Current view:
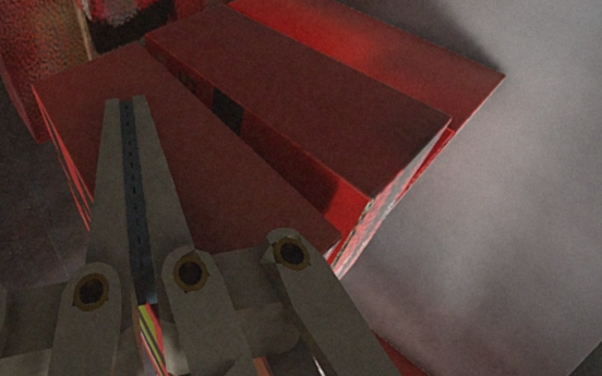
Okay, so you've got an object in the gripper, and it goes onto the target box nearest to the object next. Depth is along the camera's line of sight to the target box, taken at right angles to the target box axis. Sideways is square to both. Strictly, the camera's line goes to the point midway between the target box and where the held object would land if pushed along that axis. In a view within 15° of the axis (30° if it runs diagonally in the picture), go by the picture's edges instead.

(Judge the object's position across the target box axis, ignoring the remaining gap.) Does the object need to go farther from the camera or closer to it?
Closer to the camera, by 5.9 mm.
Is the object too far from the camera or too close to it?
Too far from the camera, by 5.9 mm.
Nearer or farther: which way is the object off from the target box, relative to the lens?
Farther
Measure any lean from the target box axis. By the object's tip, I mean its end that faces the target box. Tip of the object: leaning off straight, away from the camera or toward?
Toward
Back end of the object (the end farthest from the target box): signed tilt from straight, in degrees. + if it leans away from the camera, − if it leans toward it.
2.9°
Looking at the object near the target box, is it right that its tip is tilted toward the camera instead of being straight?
Yes
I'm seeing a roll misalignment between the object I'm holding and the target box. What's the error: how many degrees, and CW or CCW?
2.1° CW
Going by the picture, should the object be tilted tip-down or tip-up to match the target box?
tip-up
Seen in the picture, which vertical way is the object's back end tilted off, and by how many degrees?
Up, 1.7°
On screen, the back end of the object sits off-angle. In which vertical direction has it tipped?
Up
